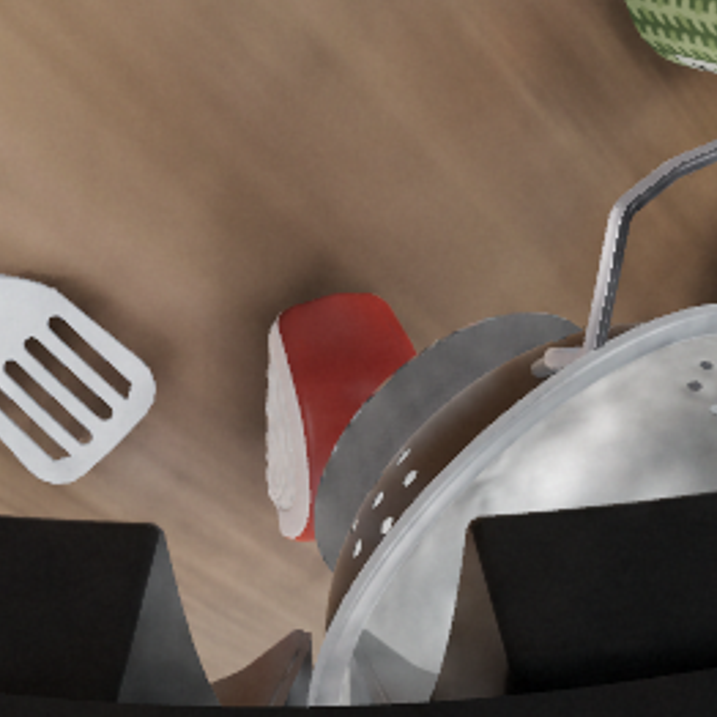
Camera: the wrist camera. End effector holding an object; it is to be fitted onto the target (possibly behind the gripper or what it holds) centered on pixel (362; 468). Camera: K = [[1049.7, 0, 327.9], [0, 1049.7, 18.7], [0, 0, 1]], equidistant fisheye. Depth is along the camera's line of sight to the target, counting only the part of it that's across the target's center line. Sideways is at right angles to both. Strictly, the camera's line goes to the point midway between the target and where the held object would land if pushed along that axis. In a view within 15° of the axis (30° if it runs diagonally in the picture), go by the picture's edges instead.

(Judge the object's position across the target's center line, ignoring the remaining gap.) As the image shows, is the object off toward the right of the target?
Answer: Yes
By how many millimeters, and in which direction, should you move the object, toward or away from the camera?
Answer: 15.0 mm away from the camera
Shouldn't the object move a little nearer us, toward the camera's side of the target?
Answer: No
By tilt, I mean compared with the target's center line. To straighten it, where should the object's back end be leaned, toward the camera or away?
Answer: It should be leaned toward the camera.
